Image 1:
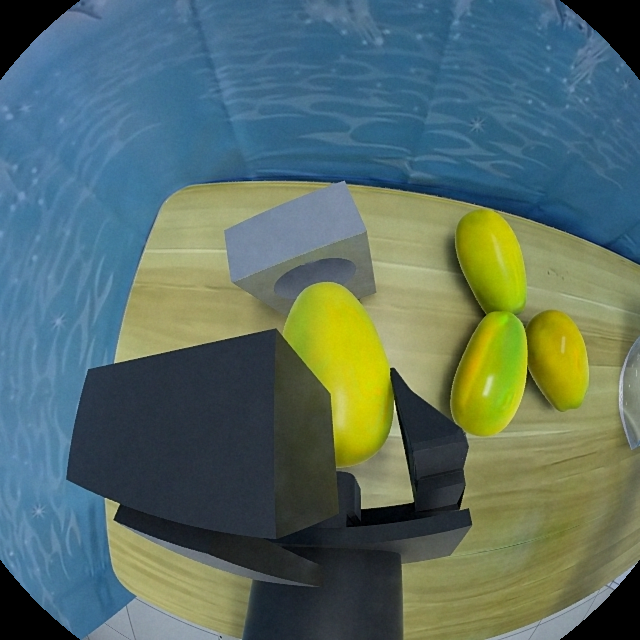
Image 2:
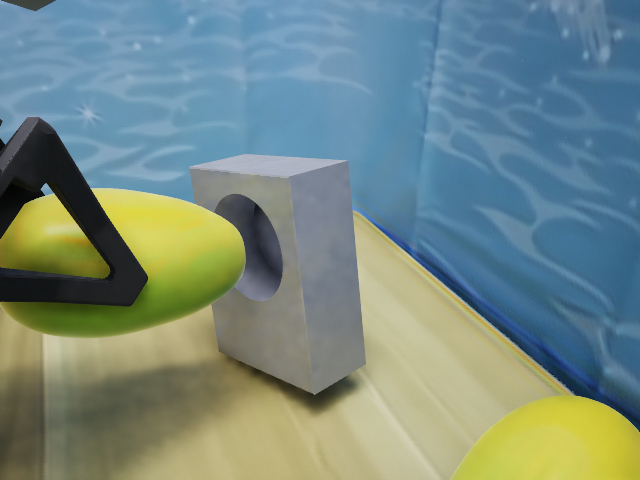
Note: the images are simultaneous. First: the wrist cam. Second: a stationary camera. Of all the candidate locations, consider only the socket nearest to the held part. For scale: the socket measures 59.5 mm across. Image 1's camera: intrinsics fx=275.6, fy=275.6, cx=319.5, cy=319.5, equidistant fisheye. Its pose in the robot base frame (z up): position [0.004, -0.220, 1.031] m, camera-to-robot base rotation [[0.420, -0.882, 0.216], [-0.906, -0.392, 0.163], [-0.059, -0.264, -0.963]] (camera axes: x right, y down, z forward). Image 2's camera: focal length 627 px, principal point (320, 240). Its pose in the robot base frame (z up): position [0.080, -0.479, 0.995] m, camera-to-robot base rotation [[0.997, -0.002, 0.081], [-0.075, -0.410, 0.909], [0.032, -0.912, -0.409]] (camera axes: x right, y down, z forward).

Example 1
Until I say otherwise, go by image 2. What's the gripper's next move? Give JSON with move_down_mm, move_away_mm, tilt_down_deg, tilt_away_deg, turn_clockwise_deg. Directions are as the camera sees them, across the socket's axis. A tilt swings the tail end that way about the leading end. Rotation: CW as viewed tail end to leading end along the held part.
{"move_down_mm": -1.4, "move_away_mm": 2.4, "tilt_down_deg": 14, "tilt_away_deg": -2, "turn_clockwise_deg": 0}
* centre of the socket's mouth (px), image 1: (315, 280)
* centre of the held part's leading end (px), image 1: (323, 292)
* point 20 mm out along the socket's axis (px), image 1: (323, 306)
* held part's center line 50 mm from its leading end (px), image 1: (331, 361)
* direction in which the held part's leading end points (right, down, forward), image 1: [-0.10, -0.88, 0.46]
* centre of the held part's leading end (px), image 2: (233, 255)
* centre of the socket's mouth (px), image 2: (245, 248)
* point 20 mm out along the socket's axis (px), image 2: (214, 258)
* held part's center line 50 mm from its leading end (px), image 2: (140, 259)
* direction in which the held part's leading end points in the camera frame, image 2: [0.79, -0.03, 0.61]
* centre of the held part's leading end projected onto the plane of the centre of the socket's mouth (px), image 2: (248, 249)
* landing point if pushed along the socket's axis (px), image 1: (319, 279)
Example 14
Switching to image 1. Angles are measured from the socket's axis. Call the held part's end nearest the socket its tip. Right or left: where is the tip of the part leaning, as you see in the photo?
right
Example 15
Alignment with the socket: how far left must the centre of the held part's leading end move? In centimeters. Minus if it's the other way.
0.3
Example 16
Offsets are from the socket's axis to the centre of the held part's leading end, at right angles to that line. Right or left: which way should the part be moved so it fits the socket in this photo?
left
